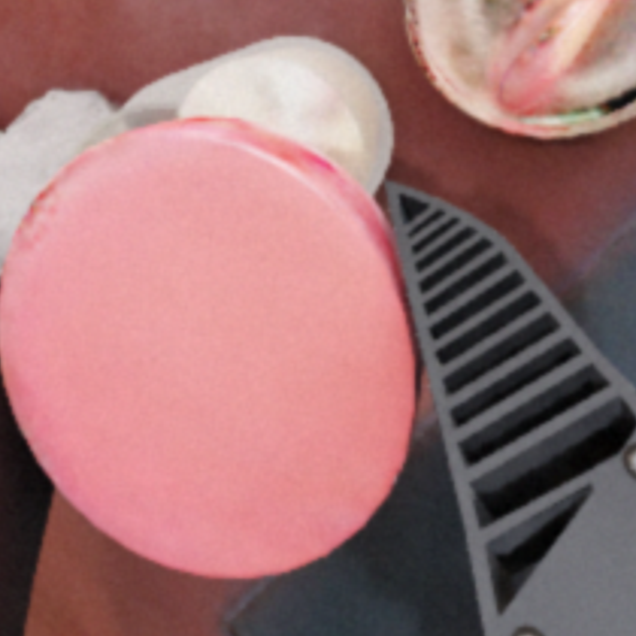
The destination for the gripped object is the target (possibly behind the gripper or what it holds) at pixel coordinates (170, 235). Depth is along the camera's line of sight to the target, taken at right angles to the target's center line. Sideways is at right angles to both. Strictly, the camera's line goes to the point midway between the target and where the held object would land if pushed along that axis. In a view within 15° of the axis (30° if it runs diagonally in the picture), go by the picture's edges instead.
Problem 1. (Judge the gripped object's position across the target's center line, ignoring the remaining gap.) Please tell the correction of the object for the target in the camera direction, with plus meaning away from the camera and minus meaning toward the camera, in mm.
+18.4 mm
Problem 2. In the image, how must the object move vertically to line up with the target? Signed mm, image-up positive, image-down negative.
+18.1 mm
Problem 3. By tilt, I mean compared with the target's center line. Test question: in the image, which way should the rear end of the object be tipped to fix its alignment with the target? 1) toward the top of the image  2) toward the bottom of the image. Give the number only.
2
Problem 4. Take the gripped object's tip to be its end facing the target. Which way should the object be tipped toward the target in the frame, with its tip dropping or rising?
rising
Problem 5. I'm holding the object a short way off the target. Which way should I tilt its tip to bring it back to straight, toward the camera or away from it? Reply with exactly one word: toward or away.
toward
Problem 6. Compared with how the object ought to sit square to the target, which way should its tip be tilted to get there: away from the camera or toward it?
Toward it
